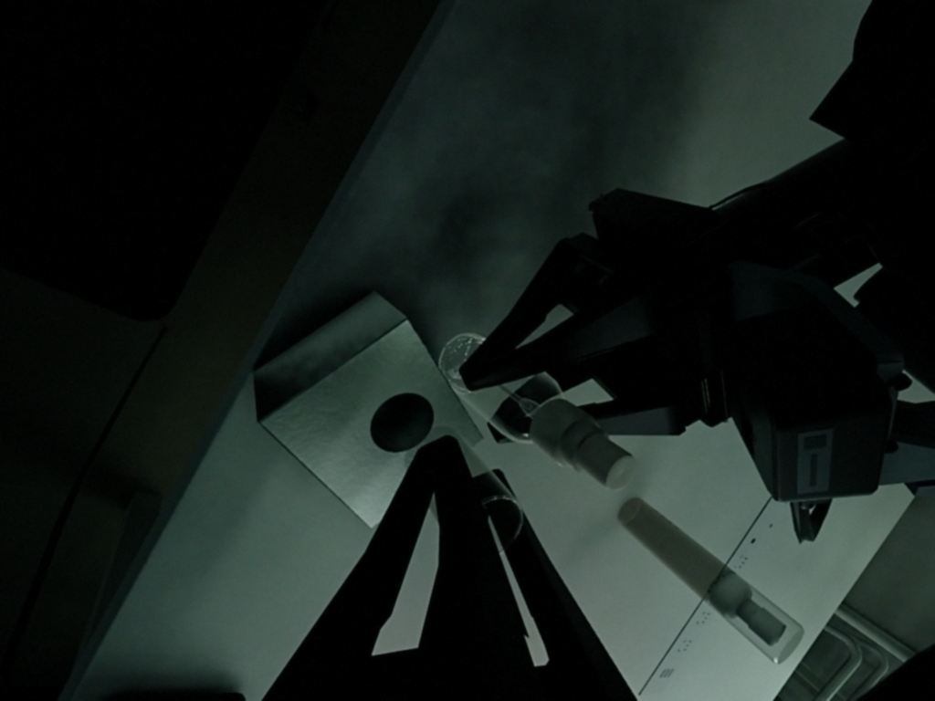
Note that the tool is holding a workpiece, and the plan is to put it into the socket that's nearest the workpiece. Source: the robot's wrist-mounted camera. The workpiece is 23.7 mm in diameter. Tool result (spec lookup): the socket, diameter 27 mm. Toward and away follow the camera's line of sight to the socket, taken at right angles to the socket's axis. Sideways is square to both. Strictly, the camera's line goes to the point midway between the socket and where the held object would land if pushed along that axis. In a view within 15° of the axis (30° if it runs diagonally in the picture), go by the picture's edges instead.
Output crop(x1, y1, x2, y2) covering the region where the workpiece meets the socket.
crop(320, 330, 480, 490)
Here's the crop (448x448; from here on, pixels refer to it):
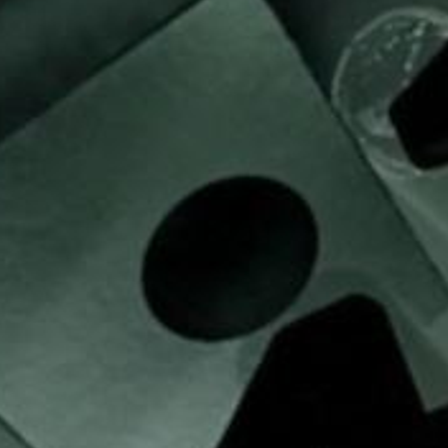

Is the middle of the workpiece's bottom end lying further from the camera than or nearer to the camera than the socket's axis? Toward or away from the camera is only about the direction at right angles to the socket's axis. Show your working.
Leading end at [323, 351], socket at [232, 260]
Gap along the axis ≈ 24.2 mm
Pushed straight in, it lands at [259, 261]
Its miss has a component of 16.5 px further from the camera
Scale that way ≈ 5.54 px/mm
Offset = 16.5 / 5.54 = 3.0 mm
Answer: further

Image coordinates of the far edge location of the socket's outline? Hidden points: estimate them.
[274, 320]

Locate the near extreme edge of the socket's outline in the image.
[187, 195]

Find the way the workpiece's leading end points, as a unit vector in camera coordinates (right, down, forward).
[-0.45, -0.32, 0.84]
